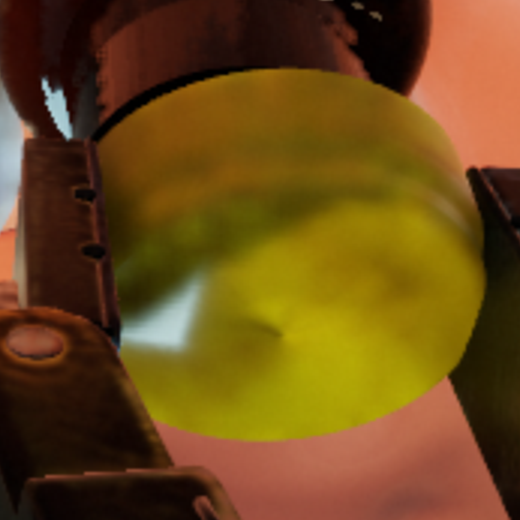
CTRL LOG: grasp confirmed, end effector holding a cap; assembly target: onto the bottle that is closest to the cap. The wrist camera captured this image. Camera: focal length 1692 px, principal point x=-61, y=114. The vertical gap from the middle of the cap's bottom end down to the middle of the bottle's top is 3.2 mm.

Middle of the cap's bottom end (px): x=263, y=214
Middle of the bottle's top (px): x=231, y=192
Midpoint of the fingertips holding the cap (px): x=264, y=237
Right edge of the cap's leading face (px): x=466, y=188
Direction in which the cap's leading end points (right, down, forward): [0.03, -0.69, 0.72]
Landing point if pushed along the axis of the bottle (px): x=260, y=193

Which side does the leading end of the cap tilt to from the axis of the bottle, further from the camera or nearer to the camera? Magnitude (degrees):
Nearer, 4°

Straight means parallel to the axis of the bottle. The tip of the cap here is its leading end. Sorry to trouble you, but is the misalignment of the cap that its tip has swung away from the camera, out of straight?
No

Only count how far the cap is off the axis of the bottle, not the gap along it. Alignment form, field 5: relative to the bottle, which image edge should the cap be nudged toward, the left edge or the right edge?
Left edge

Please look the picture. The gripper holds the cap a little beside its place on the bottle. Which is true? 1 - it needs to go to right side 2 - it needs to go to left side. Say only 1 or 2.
2
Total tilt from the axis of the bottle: 4°
